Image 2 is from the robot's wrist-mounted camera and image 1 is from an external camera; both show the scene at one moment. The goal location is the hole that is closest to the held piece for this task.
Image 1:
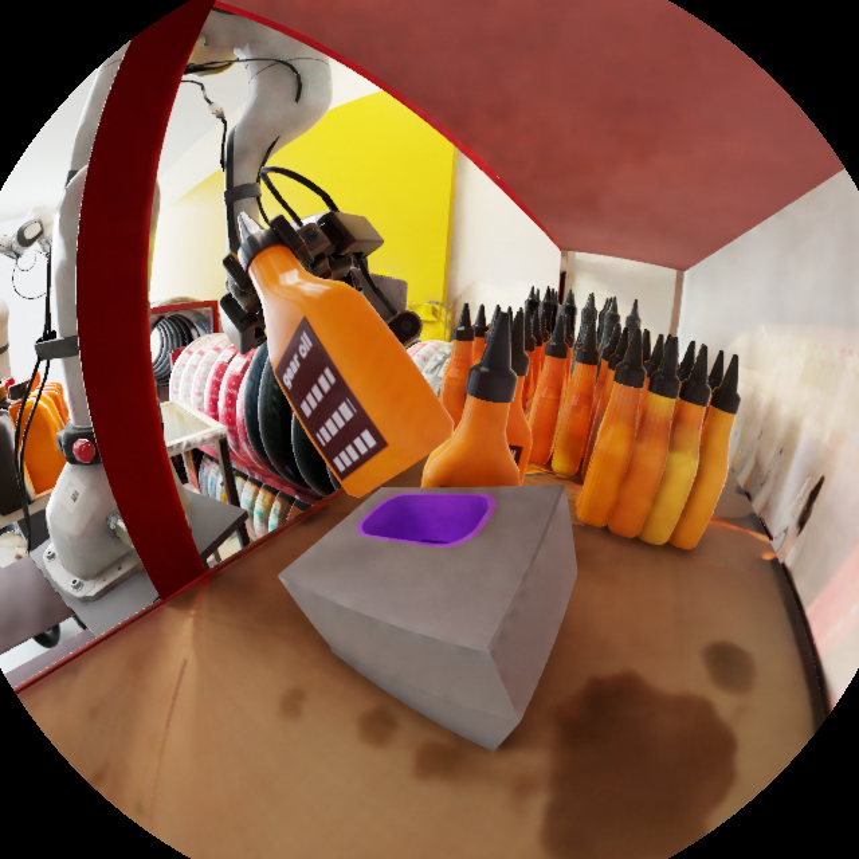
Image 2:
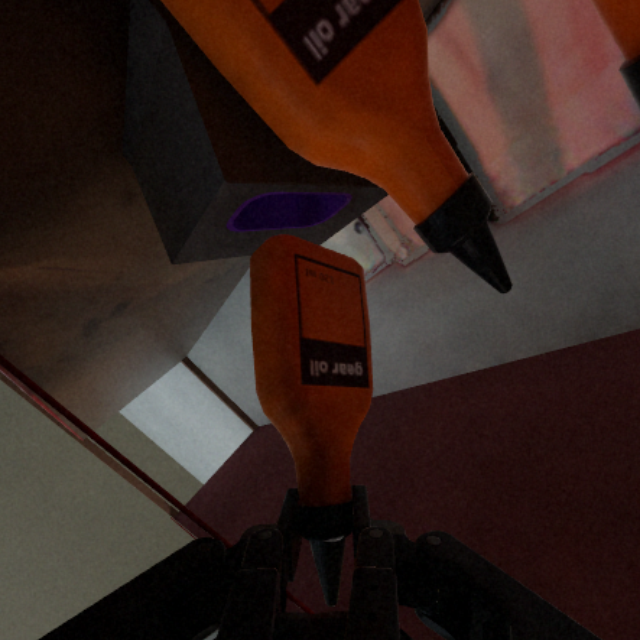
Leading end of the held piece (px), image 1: [402, 468]
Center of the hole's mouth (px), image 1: [421, 515]
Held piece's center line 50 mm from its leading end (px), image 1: [335, 368]
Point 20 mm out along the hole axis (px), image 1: [404, 475]
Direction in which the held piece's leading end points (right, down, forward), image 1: [0.57, 0.82, -0.01]
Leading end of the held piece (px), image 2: [309, 259]
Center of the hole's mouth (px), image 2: [292, 212]
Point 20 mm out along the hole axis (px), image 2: [306, 253]
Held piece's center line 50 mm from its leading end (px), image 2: [315, 358]
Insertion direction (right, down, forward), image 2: [-0.33, -0.93, -0.15]
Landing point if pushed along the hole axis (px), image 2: [292, 212]
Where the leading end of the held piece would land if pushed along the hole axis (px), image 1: [421, 515]
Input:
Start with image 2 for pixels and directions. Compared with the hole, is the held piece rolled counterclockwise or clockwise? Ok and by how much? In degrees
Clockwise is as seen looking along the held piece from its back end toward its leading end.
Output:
Clockwise, 1°
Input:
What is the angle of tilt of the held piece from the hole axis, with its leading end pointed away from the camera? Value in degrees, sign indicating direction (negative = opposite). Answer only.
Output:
17
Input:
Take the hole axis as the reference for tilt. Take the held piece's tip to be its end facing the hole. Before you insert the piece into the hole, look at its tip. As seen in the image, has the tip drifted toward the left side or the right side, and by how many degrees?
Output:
The right side, 14 degrees
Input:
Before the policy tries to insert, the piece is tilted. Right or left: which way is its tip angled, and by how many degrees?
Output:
Right, 14 degrees
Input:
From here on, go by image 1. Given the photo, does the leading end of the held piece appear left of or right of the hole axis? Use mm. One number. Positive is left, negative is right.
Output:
-0.2
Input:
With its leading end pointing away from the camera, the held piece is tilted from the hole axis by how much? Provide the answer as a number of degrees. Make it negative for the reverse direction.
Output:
-18
